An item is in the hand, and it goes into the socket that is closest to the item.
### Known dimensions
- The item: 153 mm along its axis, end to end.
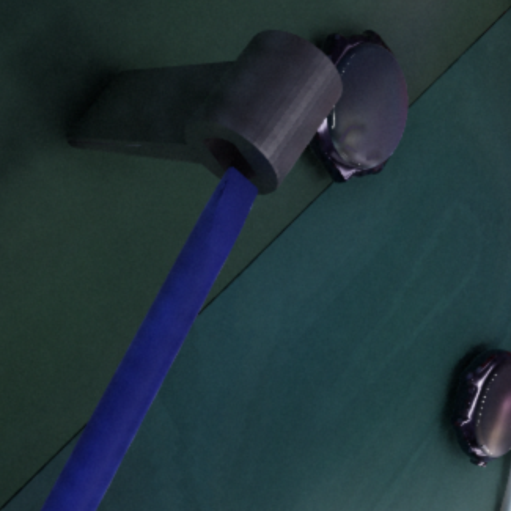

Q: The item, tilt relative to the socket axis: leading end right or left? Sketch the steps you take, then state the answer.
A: Leading end at [244, 177]
50 mm back along its center line: [121, 409]
If it were straight, that would be at [93, 389]
The difference has a component of 34.5 px right
At about 5.74 px/mm, that's 34.5 / 5.74 = 6.0 mm
Its tail end leans asin(6.0 / 50) = 7° that way, so its leading end points left
=> Left
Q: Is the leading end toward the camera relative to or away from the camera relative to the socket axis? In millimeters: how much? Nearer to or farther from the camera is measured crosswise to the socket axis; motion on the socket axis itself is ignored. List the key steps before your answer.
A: Leading end at [244, 177], socket at [229, 158]
Gap along the axis ≈ 2.9 mm
Pushed straight in, it lands at [252, 166]
Its miss has a component of 6.2 px toward the camera
Scale that way ≈ 2.21 px/mm
Offset = 6.2 / 2.21 = 2.8 mm
=> 2.8 mm toward
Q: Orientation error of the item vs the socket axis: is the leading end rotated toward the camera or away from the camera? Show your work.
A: If it were straight, the item would be seen about 65° from end-on
It's seen about 67° from end-on
Its tail end leans 67 - 65 = 2° away from the camera, so its leading end points toward the camera
=> Toward
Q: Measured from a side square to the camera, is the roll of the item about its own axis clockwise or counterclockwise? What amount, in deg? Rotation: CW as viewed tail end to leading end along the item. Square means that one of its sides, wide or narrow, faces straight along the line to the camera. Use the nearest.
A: 33° clockwise
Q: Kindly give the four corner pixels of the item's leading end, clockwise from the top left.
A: [228, 165], [232, 165], [260, 189], [256, 189]
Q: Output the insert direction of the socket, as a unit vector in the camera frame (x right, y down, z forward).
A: [0.57, -0.74, 0.34]
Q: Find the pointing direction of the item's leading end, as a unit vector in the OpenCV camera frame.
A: [0.48, -0.82, 0.31]
